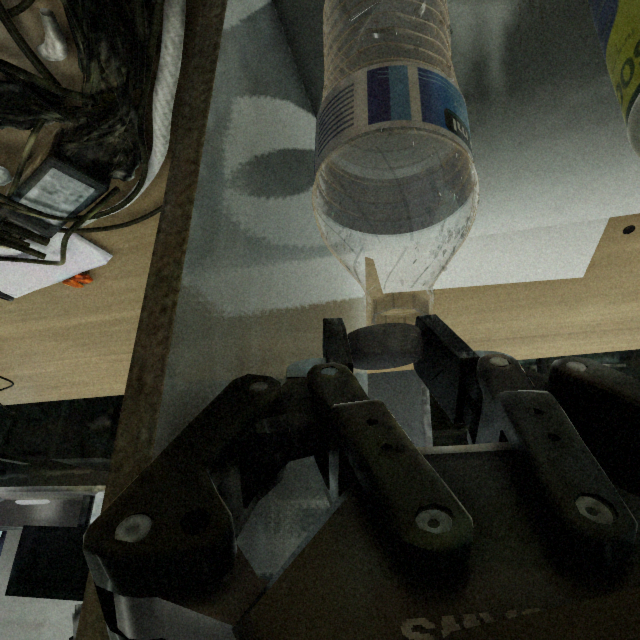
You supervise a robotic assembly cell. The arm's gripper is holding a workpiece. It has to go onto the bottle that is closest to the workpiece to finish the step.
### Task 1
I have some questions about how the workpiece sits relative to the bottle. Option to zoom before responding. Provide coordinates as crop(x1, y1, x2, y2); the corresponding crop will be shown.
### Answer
crop(290, 250, 460, 420)
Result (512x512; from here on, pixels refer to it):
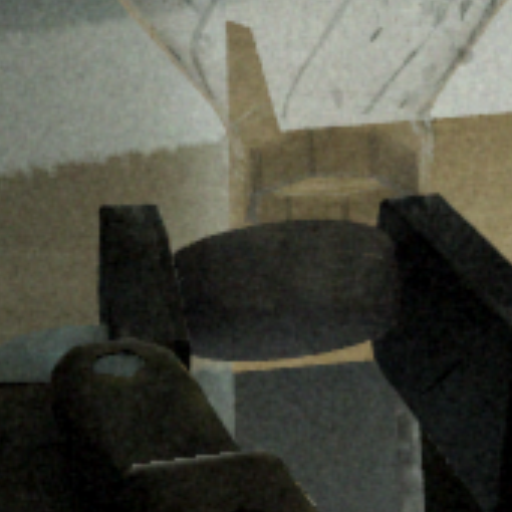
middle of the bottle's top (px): [330, 210]
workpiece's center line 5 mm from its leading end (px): [281, 298]
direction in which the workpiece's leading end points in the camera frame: [-0.08, -0.94, 0.33]
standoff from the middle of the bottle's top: 8.2 mm
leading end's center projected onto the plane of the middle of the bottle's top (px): [273, 192]
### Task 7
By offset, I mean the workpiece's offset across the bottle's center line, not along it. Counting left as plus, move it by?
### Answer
-6.5 mm
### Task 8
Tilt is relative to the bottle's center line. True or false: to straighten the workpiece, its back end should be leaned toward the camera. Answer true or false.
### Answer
true
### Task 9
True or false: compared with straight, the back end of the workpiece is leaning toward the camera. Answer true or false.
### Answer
false
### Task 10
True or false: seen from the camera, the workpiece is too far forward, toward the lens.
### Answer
True
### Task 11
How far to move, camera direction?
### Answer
5.5 mm away from the camera.
